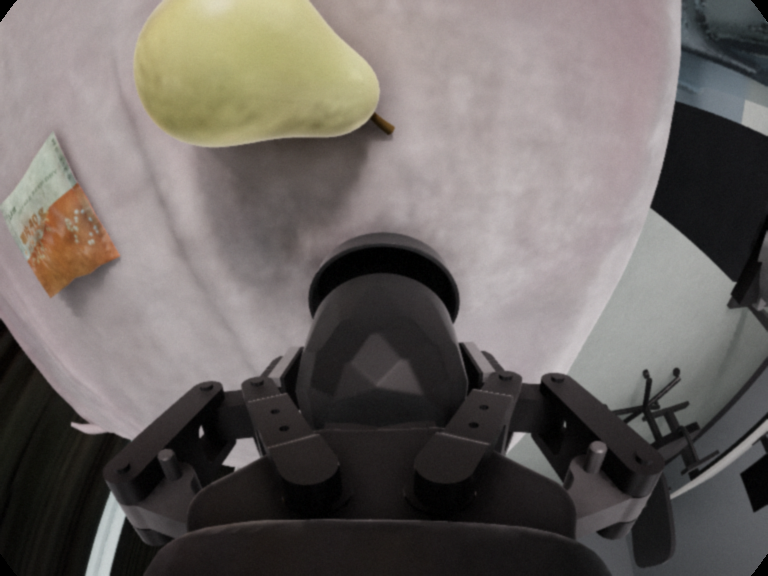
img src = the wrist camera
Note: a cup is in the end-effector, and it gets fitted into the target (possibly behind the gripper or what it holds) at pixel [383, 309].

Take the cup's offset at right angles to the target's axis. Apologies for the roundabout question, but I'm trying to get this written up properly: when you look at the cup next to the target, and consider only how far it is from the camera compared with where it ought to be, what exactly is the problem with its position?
It's too far from the camera
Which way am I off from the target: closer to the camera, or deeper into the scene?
Deeper into the scene.
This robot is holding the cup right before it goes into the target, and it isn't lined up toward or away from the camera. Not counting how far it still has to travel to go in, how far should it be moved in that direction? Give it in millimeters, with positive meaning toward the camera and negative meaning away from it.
+9.0 mm
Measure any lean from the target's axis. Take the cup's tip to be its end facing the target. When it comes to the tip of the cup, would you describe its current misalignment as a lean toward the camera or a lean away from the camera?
Away
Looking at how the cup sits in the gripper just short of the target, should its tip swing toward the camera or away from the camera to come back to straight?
Its tip should swing 15.3° toward the camera.
